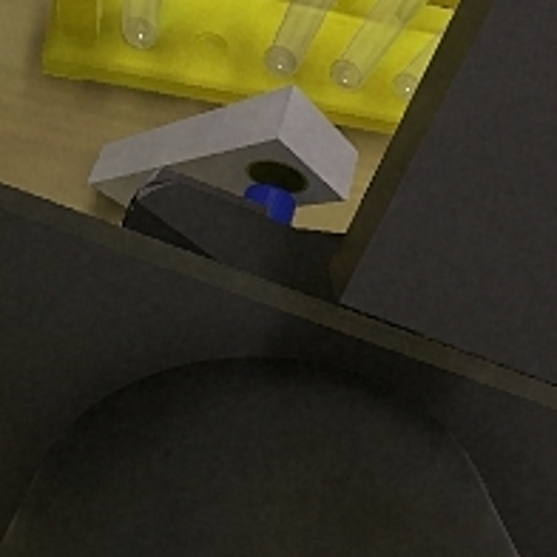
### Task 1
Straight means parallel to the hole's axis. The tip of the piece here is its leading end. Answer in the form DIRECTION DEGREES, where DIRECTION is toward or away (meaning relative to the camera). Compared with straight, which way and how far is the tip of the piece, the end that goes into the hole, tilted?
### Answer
toward 5
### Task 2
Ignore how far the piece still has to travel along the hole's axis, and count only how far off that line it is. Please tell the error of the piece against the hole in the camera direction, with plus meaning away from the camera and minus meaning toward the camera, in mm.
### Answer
+4.3 mm
